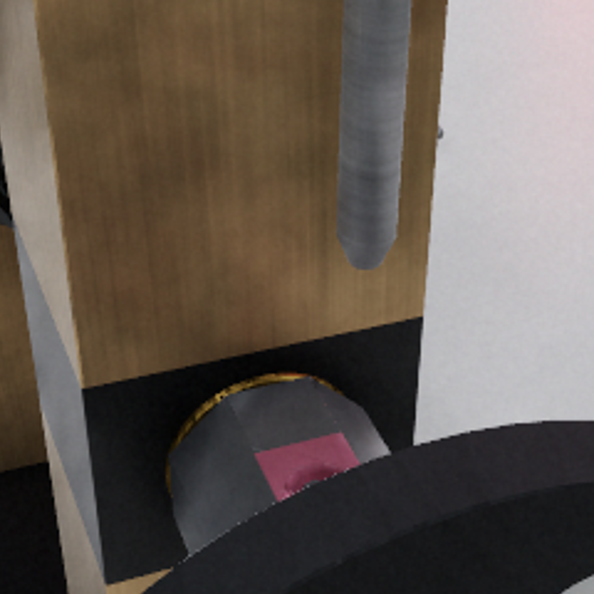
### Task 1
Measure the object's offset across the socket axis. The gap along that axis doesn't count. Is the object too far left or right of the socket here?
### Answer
right
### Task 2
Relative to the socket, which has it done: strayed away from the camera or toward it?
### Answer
away
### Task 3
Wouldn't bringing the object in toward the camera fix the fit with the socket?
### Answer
Yes
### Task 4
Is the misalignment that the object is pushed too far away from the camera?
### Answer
Yes
